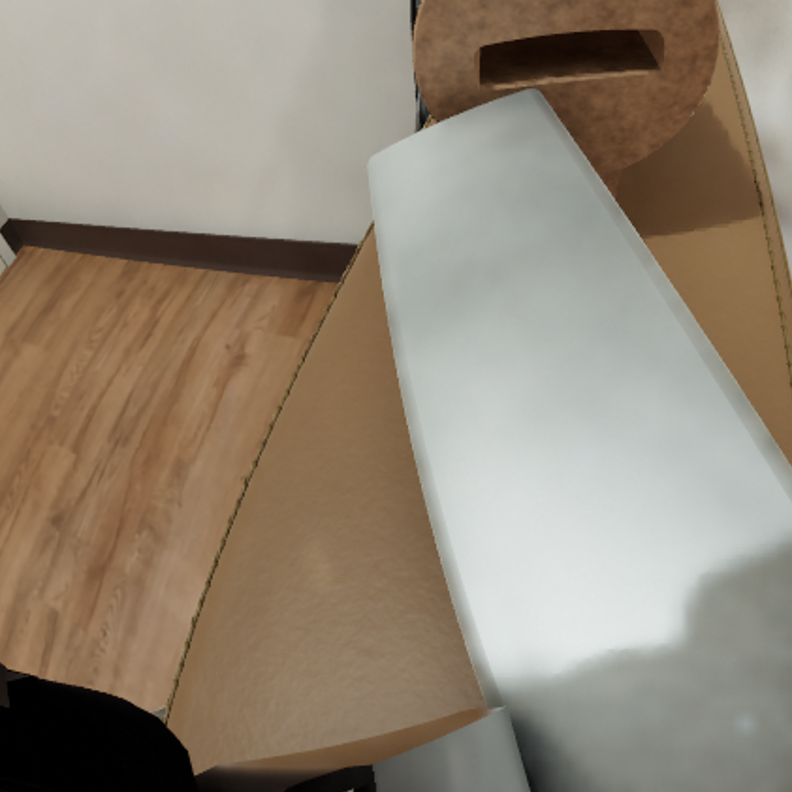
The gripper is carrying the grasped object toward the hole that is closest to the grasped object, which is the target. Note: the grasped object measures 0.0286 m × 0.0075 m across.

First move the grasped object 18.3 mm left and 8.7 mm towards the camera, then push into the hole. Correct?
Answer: Not yet. That move goes the wrong way. Tilt the grasped object's back end 13° left, pivoting on its leading end. Twist it 10° clockwise, as seen from its back end. Shift the grasped object 18.3 mm right and 8.7 mm towards the camera. Then guide it straight in.
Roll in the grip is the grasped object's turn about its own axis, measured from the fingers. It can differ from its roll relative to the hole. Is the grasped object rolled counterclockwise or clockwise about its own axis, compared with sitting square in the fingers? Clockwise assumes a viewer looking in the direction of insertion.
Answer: counterclockwise
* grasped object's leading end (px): (456, 136)
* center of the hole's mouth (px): (570, 57)
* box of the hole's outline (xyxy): [475, 29, 664, 90]
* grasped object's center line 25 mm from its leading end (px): (495, 239)
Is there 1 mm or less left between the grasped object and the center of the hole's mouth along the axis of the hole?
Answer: no
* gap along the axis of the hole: 5.9 mm
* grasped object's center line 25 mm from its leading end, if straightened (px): (450, 249)
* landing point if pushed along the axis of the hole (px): (458, 116)
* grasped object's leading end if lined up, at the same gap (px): (575, 73)
